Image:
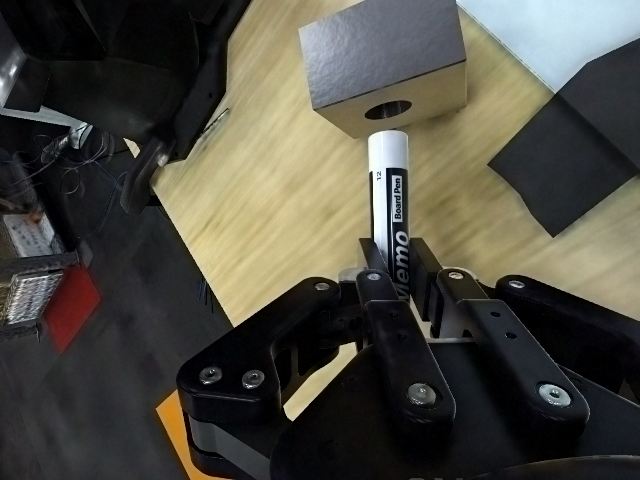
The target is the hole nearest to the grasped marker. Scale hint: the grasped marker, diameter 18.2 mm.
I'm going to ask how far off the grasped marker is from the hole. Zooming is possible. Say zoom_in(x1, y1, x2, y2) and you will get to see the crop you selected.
zoom_in(260, 30, 520, 290)
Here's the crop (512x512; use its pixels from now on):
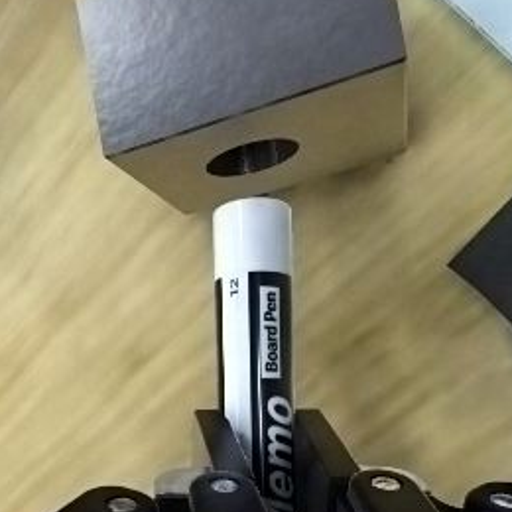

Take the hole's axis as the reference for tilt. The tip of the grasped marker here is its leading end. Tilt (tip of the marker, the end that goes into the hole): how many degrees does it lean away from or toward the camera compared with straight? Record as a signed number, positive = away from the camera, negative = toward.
7°

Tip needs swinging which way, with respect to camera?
Toward the camera.

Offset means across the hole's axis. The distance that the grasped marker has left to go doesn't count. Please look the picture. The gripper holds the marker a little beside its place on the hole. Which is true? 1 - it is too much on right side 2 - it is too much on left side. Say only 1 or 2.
2

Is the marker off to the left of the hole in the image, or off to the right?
It's off to the left.

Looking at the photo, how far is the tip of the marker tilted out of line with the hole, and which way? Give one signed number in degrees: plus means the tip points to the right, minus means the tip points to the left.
8°

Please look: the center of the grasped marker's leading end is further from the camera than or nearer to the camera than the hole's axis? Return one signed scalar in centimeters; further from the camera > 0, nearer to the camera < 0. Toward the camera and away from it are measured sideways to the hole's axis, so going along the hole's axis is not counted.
-0.4

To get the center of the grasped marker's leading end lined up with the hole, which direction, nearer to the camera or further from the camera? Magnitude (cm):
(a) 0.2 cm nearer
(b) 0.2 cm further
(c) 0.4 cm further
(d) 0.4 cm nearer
c
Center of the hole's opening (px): (252, 158)
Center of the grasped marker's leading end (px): (251, 211)
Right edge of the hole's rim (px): (299, 146)
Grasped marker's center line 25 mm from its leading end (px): (253, 314)
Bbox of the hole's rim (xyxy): [205, 138, 299, 176]
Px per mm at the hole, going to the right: 4.3
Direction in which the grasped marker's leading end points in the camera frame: [0.00, -1.00, 0.10]
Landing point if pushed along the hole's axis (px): (241, 155)
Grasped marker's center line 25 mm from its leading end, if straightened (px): (270, 314)
